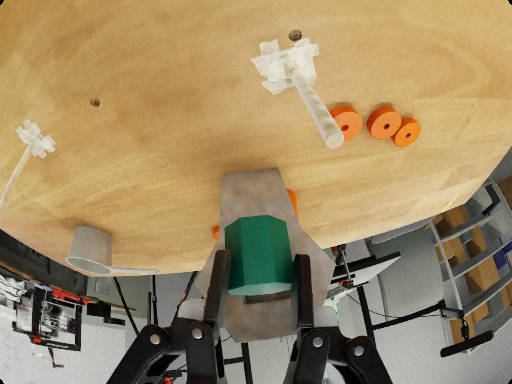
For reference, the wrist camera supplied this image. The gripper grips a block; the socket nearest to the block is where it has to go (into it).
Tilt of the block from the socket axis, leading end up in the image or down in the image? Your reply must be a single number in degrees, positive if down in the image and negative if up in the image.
0
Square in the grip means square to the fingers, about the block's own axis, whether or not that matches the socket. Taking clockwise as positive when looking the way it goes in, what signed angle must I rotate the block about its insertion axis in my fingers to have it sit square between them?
9°
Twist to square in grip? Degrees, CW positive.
+9°
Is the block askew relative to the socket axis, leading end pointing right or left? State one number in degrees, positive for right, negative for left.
0
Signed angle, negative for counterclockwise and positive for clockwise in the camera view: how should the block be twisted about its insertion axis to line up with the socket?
-2°
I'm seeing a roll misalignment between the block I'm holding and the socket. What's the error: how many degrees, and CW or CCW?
2° CW
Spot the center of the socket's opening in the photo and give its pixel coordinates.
[266, 276]
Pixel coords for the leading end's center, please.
[259, 266]
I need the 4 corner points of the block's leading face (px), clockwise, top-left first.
[244, 242], [270, 239], [276, 293], [248, 295]
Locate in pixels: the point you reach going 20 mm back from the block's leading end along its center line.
[258, 258]
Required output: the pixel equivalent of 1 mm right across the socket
1.3
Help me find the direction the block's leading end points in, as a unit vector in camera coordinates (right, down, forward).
[0.06, 0.57, 0.82]
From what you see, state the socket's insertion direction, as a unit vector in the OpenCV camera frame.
[0.06, 0.57, 0.82]
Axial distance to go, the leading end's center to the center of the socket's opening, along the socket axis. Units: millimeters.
Hard to tell when looking along the axis: about 22 to 41 mm. A side view would settle it.
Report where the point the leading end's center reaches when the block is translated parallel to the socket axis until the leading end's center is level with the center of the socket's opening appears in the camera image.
[261, 276]
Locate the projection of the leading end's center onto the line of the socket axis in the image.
[265, 266]
